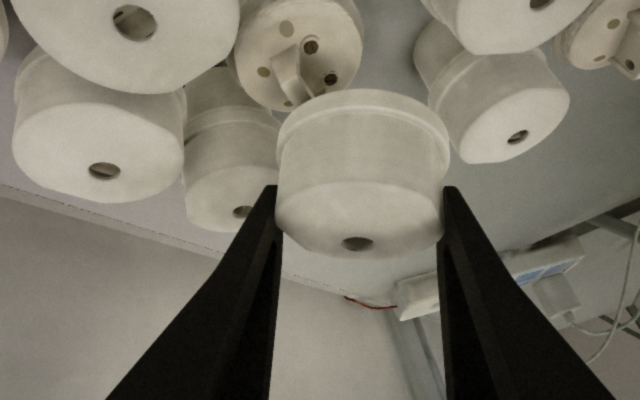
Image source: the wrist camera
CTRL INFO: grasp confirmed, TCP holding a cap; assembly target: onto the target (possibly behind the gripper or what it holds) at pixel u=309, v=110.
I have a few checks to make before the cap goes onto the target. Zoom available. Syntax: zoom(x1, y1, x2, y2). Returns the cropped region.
zoom(250, 0, 540, 290)
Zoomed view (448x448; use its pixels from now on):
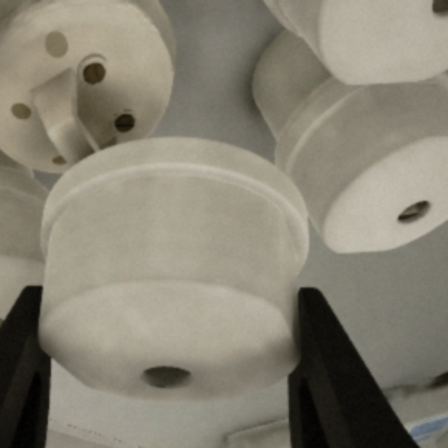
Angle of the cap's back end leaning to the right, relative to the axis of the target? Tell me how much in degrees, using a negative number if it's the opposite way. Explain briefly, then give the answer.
Leading end at [172, 231]
30 mm back along its center line: [167, 371]
If it were straight, that would be at [224, 363]
The difference has a component of 56.4 px to the left
At about 5.88 px/mm, that's 56.4 / 5.88 = 9.6 mm
Its back end leans asin(9.6 / 30) = 19° that way, so its leading end points to the right
Answer: -19
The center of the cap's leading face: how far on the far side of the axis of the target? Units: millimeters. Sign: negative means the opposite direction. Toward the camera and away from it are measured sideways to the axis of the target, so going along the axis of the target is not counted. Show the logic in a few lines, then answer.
Leading end at [172, 231], target at [91, 170]
Gap along the axis ≈ 16.4 mm
Pushed straight on, it lands at [148, 173]
Its miss has a component of 23.3 px further from the camera
Scale that way ≈ 3.39 px/mm
Offset = 23.3 / 3.39 = 6.9 mm
Answer: +6.9
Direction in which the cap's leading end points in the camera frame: [0.08, -0.86, 0.50]
